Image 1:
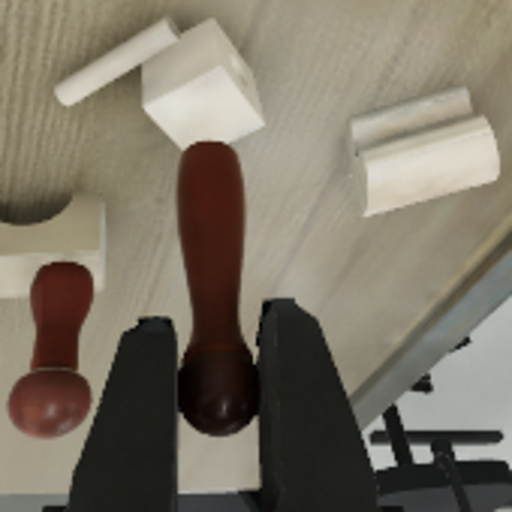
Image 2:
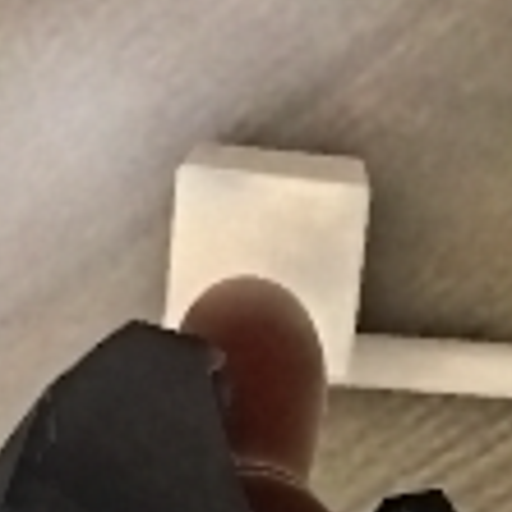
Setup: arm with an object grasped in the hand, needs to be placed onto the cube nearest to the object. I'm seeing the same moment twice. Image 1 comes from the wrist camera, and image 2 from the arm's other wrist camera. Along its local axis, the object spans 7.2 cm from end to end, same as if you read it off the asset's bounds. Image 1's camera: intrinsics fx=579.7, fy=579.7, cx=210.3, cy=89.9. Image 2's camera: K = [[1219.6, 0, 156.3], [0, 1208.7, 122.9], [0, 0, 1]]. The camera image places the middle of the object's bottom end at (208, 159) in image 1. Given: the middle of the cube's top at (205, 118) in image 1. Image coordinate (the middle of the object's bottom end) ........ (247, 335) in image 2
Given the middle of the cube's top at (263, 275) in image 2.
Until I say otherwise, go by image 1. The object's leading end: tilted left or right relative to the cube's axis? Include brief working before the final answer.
Leading end at (208, 159)
50 mm back along its center line: (216, 327)
If it were straight, that would be at (229, 324)
The difference has a component of 13.6 px left
At about 4.49 px/mm, that's 13.6 / 4.49 = 3.0 mm
Its rear end leans asin(3.0 / 50) = 3° that way, so its leading end points right
Answer: right

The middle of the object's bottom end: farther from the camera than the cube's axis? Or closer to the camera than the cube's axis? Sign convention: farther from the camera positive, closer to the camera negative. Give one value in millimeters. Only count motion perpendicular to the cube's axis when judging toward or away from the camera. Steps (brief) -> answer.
Image 1: leading end at (208, 159), cube at (205, 118)
Image 2: leading end at (247, 335), cube at (263, 275)
Let g be the gap along the axis, d the offset away from image 1's camera, and s the offset to the right in image 1
s ≈ -0.6 mm
In image 1 it looks 11.8 mm out along the axis: 0.68 g + 0.73 d = 11.8
In image 2 it looks 8.3 mm out along the axis: 0.26 g - 0.91 d - 0.33 s = 8.3
Solving: g = 20.6 mm, d = -3.0 mm
Answer: -3.0
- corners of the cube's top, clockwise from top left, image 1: (141, 108), (221, 67), (266, 127), (191, 162)
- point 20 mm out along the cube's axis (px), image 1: (211, 164)
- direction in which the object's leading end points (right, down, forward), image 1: [-0.03, -0.66, 0.75]
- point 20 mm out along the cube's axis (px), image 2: (256, 313)
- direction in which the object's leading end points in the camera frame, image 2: [0.07, -0.15, 0.99]
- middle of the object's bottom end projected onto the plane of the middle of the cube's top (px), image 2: (255, 294)
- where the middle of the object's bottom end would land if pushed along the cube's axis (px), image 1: (202, 111)

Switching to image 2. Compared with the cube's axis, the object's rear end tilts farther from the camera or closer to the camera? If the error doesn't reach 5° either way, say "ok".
ok
